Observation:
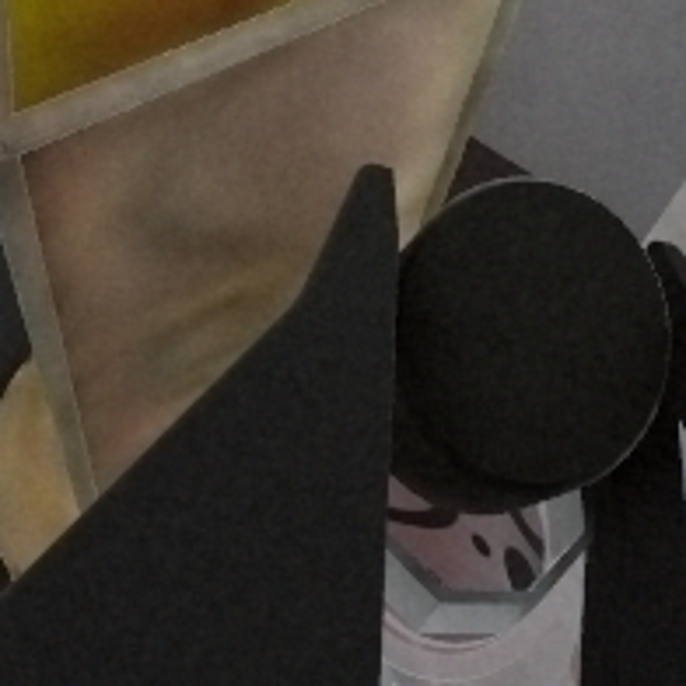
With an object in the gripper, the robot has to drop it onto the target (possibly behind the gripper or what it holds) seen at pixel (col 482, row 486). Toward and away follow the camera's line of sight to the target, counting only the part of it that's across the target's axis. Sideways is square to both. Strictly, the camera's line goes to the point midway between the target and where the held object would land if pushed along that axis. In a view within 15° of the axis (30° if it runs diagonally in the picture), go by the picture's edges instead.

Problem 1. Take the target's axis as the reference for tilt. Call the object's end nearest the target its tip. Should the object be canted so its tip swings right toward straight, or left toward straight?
Right

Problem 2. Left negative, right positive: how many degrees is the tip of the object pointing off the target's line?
-11°

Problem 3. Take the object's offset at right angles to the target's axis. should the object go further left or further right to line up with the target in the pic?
further right

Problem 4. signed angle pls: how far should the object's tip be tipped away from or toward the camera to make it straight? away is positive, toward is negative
-10°

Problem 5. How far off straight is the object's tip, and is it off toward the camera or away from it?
10°, away from the camera

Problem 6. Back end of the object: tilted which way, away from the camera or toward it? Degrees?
Toward the camera, 10°

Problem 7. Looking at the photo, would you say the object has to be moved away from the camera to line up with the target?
No

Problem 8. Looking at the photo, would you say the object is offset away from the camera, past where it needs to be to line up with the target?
Yes
